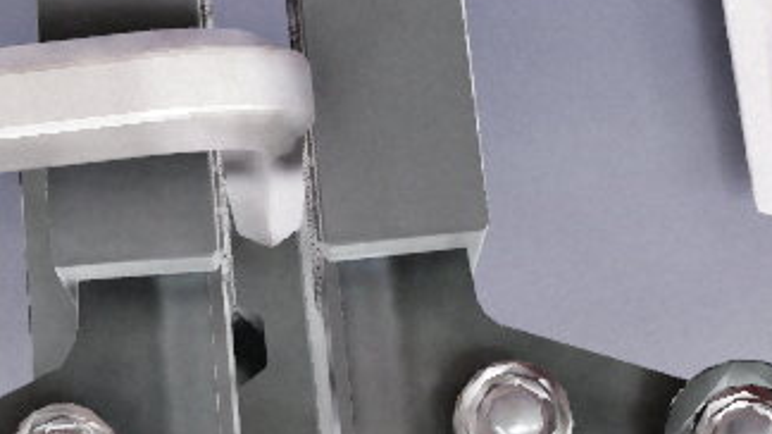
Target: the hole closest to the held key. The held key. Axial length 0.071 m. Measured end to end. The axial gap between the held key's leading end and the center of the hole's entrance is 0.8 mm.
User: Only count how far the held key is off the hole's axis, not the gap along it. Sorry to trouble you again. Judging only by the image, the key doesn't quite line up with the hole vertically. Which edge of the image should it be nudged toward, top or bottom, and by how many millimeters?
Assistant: Bottom, 10 mm
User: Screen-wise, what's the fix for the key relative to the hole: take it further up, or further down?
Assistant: Take it further down on the screen.
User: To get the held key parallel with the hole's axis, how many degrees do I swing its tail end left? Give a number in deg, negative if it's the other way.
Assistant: 11
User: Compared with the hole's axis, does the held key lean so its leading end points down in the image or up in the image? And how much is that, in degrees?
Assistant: 8 deg up
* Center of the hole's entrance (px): (222, 347)
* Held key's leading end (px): (267, 211)
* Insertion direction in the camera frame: [0.21, 0.31, 0.93]
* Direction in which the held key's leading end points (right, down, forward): [0.01, 0.19, 0.98]
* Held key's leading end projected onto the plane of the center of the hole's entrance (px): (269, 213)
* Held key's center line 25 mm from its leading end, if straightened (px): (186, 129)
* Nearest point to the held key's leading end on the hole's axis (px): (219, 345)
